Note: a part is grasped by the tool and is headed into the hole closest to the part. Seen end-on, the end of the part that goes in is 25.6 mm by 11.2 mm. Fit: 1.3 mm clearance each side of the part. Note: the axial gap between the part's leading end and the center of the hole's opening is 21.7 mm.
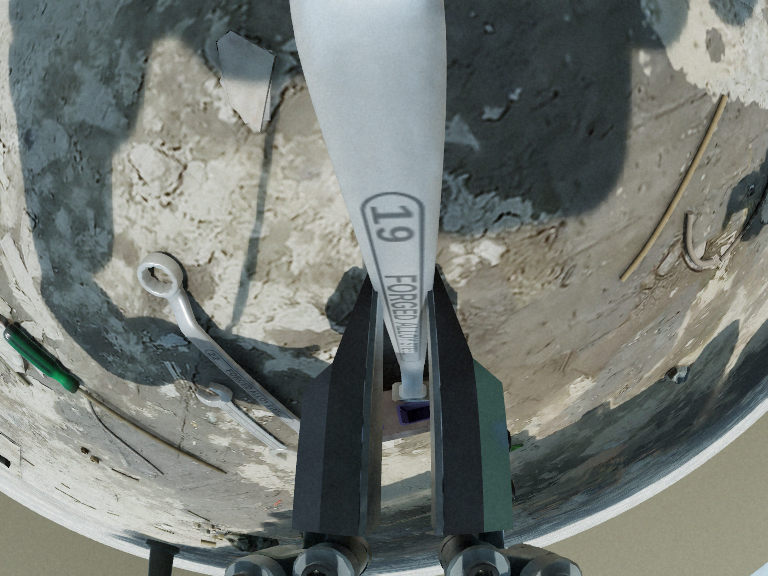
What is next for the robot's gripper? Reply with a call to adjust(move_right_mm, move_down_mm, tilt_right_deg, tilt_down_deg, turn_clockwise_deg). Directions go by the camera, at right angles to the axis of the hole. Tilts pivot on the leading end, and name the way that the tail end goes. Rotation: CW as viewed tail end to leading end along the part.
adjust(1.1, 8.7, -9, -6, -13)
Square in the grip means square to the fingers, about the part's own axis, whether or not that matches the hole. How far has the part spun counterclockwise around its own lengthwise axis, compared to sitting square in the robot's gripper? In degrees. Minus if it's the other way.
-1
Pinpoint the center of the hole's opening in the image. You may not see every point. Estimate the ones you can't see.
(419, 410)
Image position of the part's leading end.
(413, 393)
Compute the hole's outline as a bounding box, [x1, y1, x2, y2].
[398, 396, 441, 424]
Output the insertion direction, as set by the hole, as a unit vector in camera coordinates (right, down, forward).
[0.24, 0.46, 0.86]
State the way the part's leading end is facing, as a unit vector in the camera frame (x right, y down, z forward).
[0.09, 0.38, 0.92]
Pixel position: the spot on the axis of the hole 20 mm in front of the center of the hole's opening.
(415, 406)
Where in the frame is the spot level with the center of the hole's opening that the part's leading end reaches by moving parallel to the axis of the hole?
(418, 398)
